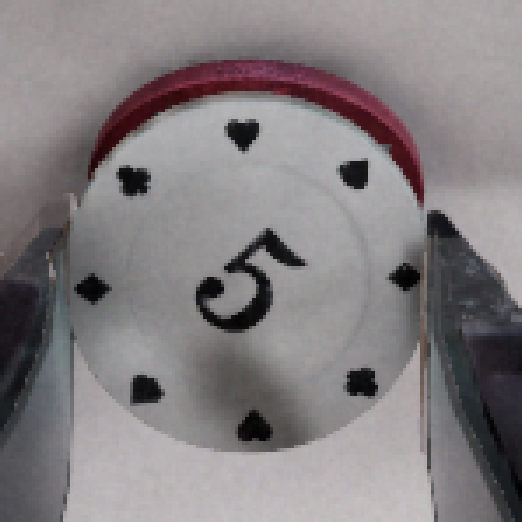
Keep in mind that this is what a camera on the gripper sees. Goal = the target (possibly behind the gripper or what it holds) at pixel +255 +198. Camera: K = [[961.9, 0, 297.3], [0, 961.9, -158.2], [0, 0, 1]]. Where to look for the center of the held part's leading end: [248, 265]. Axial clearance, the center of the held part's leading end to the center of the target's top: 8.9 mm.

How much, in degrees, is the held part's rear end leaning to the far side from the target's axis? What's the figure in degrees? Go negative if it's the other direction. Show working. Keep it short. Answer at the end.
If it were straight, the held part would be seen about 56° from end-on
It's seen about 29° from end-on
Its rear end leans 56 - 29 = 27° to the near side, so its leading end points to the far side
Answer: -27
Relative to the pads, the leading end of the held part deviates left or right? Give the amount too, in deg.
Can't tell exactly from this view: somewhere between 23° left and 7° right. I'd look again from closer, or from another side.
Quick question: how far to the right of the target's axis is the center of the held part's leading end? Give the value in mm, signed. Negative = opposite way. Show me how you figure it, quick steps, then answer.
Leading end at [248, 265], target at [255, 198]
Gap along the axis ≈ 8.9 mm
Pushed straight on, it lands at [254, 196]
Its miss has a component of 1.7 px left
Scale that way ≈ 8.67 px/mm
Offset = 1.7 / 8.67 = 0.2 mm
Answer: -0.2
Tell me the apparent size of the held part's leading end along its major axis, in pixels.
362 px
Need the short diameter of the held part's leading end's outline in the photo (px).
344 px
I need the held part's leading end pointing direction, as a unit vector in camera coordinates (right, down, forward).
[-0.01, -0.09, 1.00]
